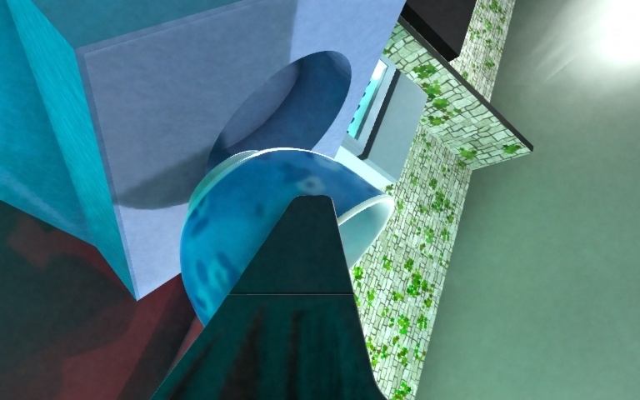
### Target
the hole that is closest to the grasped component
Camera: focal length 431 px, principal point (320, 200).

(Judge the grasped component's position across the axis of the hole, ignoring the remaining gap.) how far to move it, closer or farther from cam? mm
farther, 13.1 mm
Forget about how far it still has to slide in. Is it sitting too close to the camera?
Yes
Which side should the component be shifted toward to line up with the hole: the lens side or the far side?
the far side
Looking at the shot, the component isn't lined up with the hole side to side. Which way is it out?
Left
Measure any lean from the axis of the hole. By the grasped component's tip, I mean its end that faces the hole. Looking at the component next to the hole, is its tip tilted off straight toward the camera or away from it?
Its tip is tilted off away from the camera.
